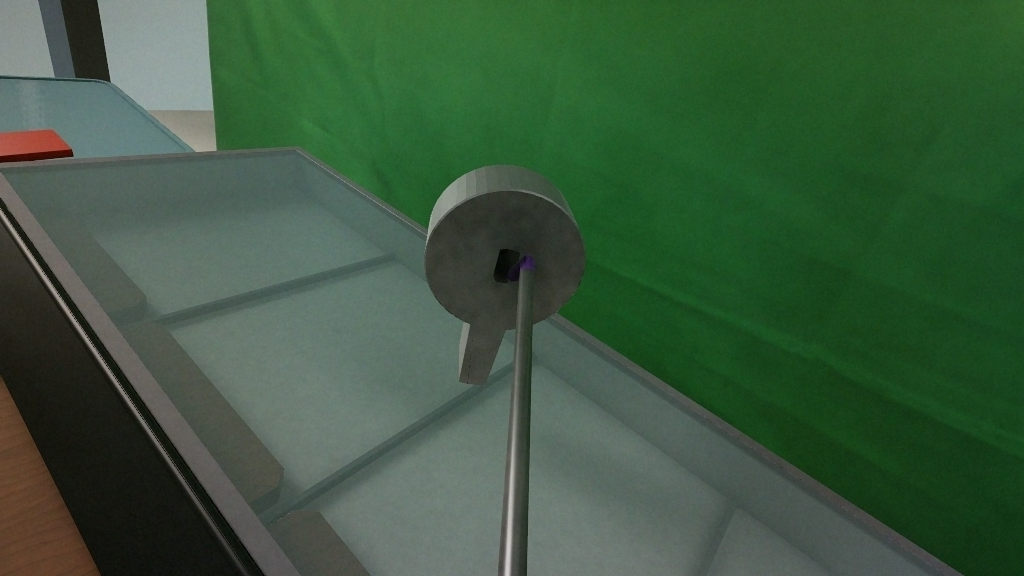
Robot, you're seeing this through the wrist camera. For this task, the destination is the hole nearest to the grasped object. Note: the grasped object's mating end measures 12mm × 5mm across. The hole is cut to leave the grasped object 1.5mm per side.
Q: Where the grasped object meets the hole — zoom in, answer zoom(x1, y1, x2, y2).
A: zoom(480, 240, 590, 350)
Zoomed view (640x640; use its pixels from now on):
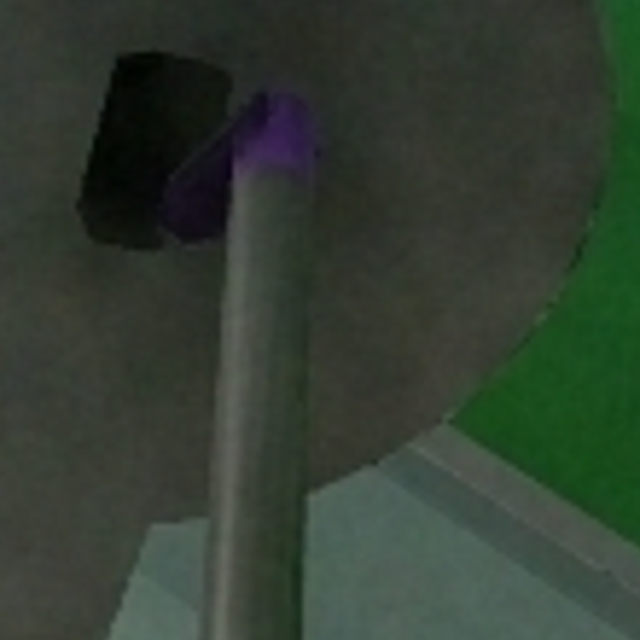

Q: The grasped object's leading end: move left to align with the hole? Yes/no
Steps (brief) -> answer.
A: Leading end at (239, 152), hole at (151, 153)
Gap along the axis ≈ 2.2 mm
Pushed straight in, it lands at (235, 136)
Its miss has a component of 86.3 px right
Scale that way ≈ 15.12 px/mm
Offset = 86.3 / 15.12 = 5.7 mm
So: yes

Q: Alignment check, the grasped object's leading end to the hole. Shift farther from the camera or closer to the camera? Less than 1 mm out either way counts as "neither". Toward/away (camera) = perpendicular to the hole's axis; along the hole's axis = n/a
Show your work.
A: Leading end at (239, 152), hole at (151, 153)
Gap along the axis ≈ 2.2 mm
Pushed straight in, it lands at (235, 136)
Its miss has a component of 3.6 px closer to the camera
Scale that way ≈ 13.12 px/mm
Offset = 3.6 / 13.12 = 0.3 mm
So: neither

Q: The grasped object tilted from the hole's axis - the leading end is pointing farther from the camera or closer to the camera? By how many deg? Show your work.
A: Leading end at (239, 152)
30 mm back along its center line: (220, 408)
If it were straight, that would be at (289, 415)
The difference has a component of 15.4 px closer to the camera
At about 14.45 px/mm, that's 15.4 / 14.45 = 1.1 mm
Its rear end leans asin(1.1 / 30) = 2° that way, so its leading end points farther from the camera
So: farther, 2°

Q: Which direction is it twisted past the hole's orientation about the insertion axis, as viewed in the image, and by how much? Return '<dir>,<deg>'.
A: clockwise,29

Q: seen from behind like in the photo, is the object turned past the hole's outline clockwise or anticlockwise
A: clockwise

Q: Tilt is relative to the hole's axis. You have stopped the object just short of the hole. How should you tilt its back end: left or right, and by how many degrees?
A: Right, 7°

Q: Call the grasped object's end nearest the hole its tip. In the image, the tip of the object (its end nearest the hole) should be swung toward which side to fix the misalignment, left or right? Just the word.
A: left

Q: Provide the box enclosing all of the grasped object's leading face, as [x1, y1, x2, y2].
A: [166, 79, 321, 218]

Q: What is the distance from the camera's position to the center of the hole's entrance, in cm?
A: 18.7 cm

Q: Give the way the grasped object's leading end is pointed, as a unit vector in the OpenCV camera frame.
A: [0.05, -0.52, 0.85]

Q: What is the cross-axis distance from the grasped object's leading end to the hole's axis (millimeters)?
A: 5.7 mm
